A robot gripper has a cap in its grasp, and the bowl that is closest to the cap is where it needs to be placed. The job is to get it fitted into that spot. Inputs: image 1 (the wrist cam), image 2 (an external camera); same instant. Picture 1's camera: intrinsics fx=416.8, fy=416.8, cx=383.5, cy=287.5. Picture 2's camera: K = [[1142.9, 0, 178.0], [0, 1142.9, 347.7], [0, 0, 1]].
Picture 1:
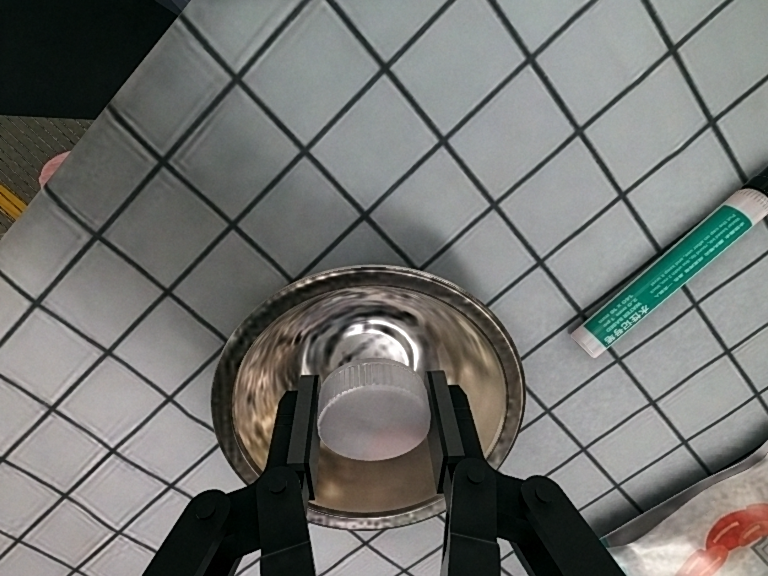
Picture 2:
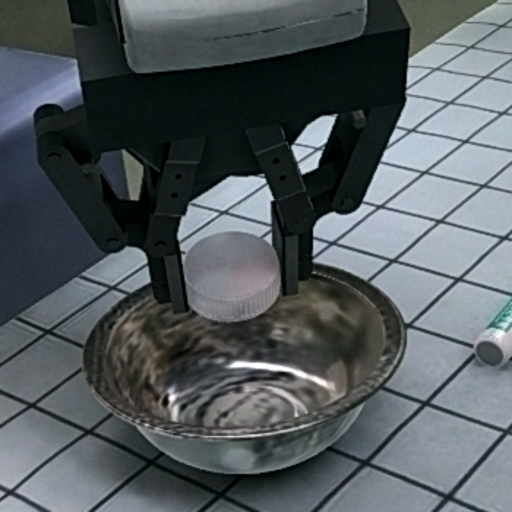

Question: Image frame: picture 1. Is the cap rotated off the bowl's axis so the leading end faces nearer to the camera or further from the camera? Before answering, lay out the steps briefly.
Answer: If it were straight, the cap would be seen about 35° from end-on
It's seen about 48° from end-on
Its tail end leans 48 - 35 = 13° further from the camera, so its leading end points nearer to the camera
Final answer: nearer
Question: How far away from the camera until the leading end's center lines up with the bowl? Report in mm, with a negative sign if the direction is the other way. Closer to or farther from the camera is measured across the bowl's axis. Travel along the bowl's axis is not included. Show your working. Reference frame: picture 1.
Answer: Picture 1: leading end at (372, 396), bowl at (373, 413)
Picture 2: leading end at (231, 287), bowl at (242, 335)
Let g be the gap along the axis, d the offset away from picture 1's camera, and s the offset to the right in picture 1
s ≈ 0.1 mm
In picture 1 it looks -6.5 mm out along the axis: 0.6 g + 0.8 d = -6.5
In picture 2 it looks 20.7 mm out along the axis: 0.83 g - 0.55 d + 0.08 s = 20.7
Solving: g = 13.1 mm, d = -17.9 mm
Final answer: 17.9
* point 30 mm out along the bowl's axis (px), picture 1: (376, 466)
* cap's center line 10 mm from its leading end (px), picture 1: (373, 417)
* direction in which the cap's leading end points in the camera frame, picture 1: [-0.06, -0.56, 0.83]
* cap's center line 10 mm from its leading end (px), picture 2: (230, 270)
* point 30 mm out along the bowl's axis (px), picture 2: (235, 274)
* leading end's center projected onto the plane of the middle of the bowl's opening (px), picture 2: (234, 313)
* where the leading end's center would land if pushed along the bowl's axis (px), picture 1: (371, 377)
